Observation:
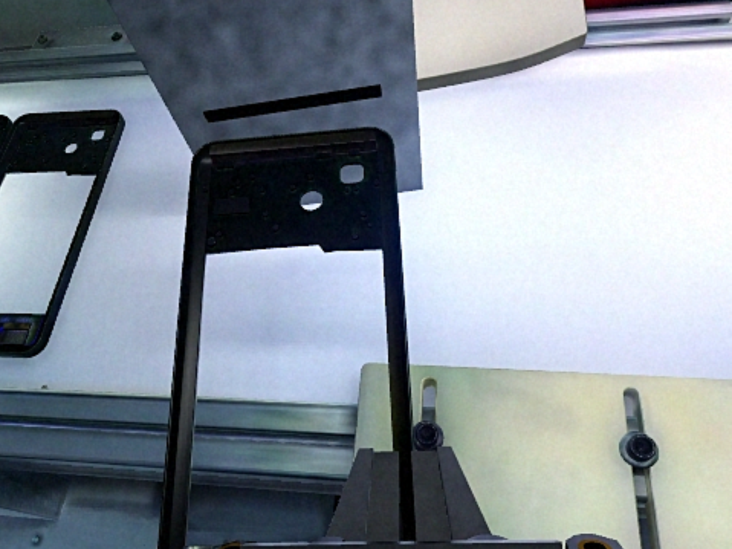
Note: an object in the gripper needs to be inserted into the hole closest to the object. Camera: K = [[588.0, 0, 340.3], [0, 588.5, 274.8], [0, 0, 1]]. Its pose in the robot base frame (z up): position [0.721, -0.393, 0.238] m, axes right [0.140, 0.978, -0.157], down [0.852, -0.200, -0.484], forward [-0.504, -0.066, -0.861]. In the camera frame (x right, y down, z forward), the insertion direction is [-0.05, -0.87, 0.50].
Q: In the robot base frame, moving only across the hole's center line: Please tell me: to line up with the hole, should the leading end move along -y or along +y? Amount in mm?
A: -y, 3.6 mm
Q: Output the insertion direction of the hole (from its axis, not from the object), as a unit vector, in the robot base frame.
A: [-1.00, 0.10, 0.00]
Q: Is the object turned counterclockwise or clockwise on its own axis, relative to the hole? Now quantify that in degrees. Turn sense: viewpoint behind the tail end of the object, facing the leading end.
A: Clockwise, 2°
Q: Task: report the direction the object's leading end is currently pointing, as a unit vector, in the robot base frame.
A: [-0.98, 0.14, 0.12]
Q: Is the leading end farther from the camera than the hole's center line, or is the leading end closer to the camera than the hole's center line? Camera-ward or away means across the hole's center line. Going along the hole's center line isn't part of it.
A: Closer
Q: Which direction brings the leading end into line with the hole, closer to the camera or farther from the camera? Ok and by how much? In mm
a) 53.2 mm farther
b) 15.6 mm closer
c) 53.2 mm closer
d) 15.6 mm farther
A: d
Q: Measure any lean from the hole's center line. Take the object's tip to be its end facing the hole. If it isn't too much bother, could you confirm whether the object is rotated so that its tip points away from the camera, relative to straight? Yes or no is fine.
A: No
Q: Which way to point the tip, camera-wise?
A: Away from the camera.
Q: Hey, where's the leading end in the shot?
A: (292, 137)
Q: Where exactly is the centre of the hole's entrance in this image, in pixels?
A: (291, 104)
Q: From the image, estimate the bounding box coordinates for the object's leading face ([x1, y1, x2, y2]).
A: [203, 124, 381, 150]
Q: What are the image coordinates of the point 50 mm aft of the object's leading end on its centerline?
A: (291, 251)
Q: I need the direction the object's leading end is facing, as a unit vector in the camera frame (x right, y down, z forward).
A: [-0.02, -0.93, 0.38]
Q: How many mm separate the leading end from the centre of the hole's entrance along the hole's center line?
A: 34.6 mm
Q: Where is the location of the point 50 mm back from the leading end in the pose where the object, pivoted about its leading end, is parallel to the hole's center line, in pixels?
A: (293, 243)
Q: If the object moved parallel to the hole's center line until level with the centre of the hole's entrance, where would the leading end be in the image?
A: (292, 76)
